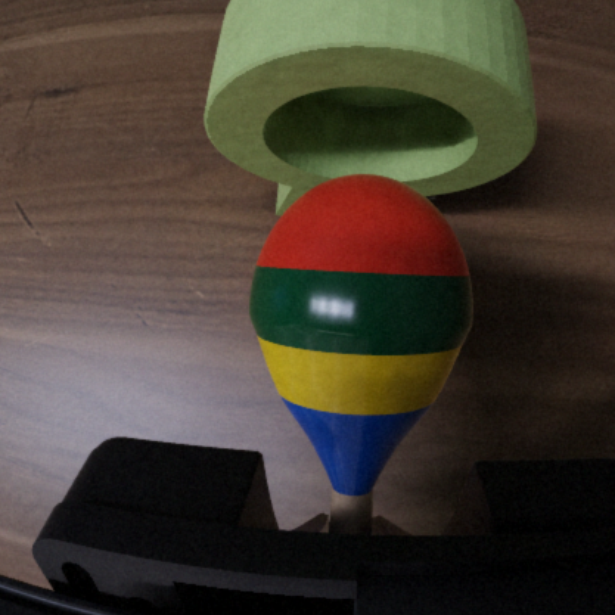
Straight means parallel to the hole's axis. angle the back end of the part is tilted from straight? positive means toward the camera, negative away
-13°

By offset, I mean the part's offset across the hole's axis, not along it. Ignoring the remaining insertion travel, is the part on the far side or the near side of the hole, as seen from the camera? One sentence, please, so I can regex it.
It is on the near side.

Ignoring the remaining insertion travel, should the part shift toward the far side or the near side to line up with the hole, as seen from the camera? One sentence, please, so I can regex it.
It should shift toward the far side.
